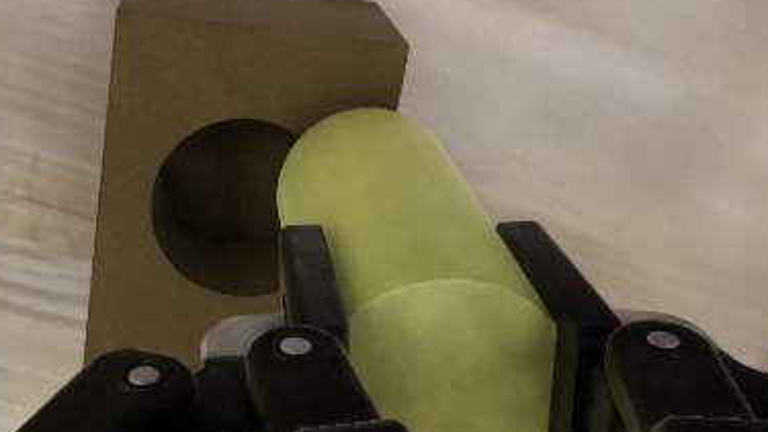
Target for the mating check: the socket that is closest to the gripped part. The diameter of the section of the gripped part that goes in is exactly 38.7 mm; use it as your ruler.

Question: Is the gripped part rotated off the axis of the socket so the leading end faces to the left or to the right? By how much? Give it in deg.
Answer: 0°
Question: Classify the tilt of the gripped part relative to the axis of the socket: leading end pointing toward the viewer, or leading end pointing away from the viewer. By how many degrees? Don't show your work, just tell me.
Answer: 1° toward
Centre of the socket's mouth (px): (244, 210)
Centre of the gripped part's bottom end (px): (364, 193)
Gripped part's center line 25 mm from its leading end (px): (382, 243)
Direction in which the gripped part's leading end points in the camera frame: [0.02, -0.31, 0.95]
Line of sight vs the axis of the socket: 22°
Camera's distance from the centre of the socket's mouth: 21.5 cm
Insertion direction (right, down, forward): [0.03, -0.30, 0.95]
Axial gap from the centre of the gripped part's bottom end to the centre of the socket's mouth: 3.3 mm
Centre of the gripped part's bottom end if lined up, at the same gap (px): (244, 216)
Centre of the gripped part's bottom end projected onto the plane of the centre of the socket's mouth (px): (362, 188)
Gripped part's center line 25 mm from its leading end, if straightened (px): (381, 242)
